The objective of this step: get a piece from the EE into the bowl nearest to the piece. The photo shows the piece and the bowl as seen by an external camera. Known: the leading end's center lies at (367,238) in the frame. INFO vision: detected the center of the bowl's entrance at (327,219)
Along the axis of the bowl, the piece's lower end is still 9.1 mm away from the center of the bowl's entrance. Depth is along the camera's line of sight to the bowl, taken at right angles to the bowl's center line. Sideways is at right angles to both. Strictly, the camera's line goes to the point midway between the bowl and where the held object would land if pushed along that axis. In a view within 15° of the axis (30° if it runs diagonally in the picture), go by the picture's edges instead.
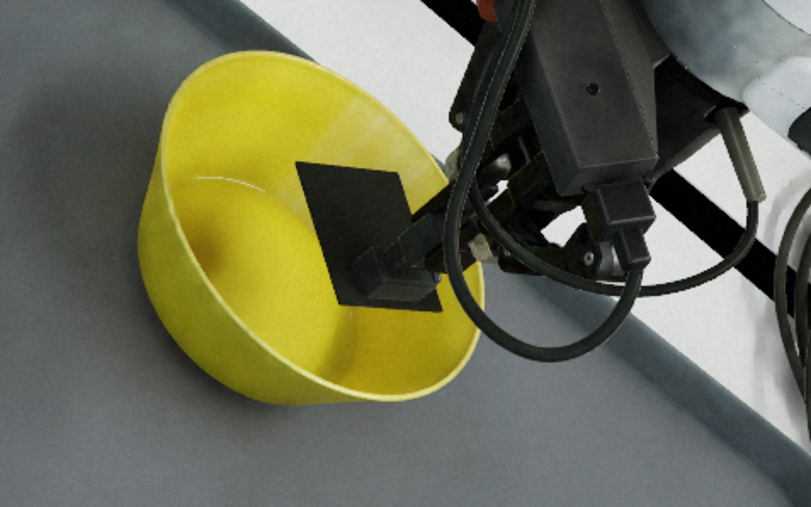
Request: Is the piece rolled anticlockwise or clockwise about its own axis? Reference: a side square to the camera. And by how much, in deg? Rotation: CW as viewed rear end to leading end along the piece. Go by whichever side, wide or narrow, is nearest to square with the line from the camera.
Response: clockwise, 31°
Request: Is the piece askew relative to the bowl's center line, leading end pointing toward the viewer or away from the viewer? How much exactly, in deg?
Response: 0°
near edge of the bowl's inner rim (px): (225,302)
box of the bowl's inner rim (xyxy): [166, 54, 479, 394]
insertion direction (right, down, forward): [-0.59, 0.50, 0.64]
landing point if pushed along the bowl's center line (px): (355,248)
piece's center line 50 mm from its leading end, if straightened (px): (437,181)
